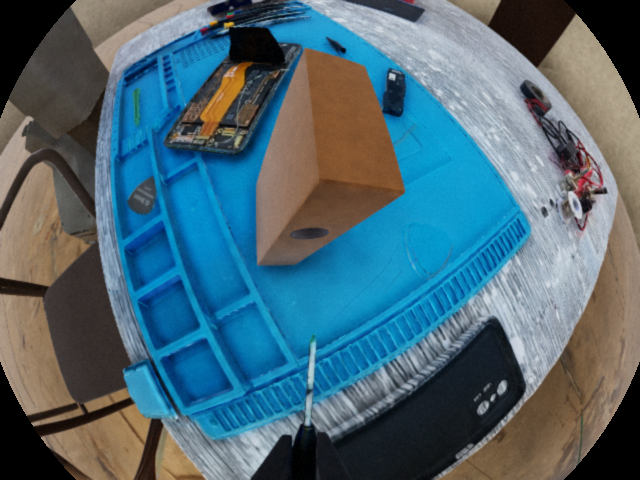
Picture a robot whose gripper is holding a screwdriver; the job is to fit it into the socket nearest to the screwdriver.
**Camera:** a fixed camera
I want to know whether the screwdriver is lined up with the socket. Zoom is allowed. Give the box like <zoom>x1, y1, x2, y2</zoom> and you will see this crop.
<zoom>190, 140, 460, 410</zoom>
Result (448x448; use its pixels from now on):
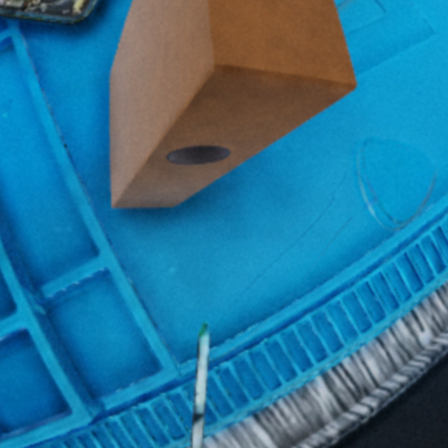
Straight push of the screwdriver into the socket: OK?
No. Swing the screwdriver's tail end 9° right and 7° to the far side, pivoting on its leading end. Shift the screwdriver 4 mm to the near side. Then push it straight in.
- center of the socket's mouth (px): (198, 155)
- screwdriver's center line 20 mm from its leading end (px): (198, 414)
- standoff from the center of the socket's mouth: 34 mm
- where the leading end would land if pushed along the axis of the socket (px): (191, 161)
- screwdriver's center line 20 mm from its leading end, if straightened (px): (214, 411)
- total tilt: 11°
